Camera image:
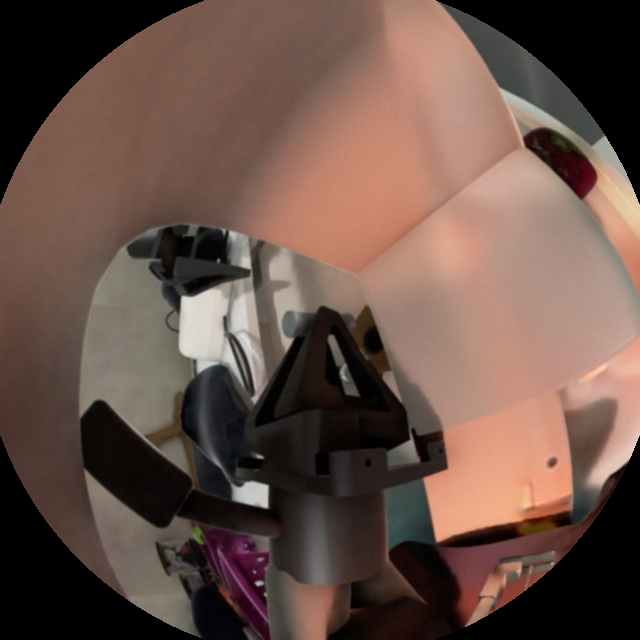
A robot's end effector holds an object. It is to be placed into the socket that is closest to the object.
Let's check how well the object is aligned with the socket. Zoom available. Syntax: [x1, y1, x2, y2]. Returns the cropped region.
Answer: [260, 270, 400, 410]
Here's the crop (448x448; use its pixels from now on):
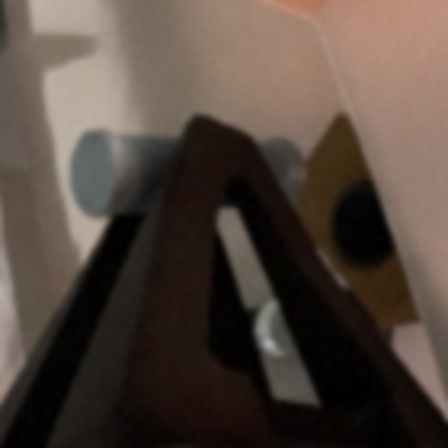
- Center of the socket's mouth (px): (364, 225)
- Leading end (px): (279, 173)
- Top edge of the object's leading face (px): (280, 136)
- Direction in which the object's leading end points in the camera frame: [0.76, 0.01, 0.65]
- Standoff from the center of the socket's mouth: 31 mm
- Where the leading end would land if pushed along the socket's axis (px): (361, 183)
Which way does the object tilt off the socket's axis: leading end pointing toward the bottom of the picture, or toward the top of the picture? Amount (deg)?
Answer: 5° up
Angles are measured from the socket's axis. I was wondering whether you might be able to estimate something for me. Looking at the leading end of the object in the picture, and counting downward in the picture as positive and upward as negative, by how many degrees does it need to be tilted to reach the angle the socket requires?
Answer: +5°
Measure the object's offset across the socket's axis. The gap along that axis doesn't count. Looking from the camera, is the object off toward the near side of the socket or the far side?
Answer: Far side
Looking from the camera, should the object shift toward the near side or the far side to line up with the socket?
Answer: Near side
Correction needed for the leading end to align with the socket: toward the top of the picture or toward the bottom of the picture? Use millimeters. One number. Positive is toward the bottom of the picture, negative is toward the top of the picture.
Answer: 11
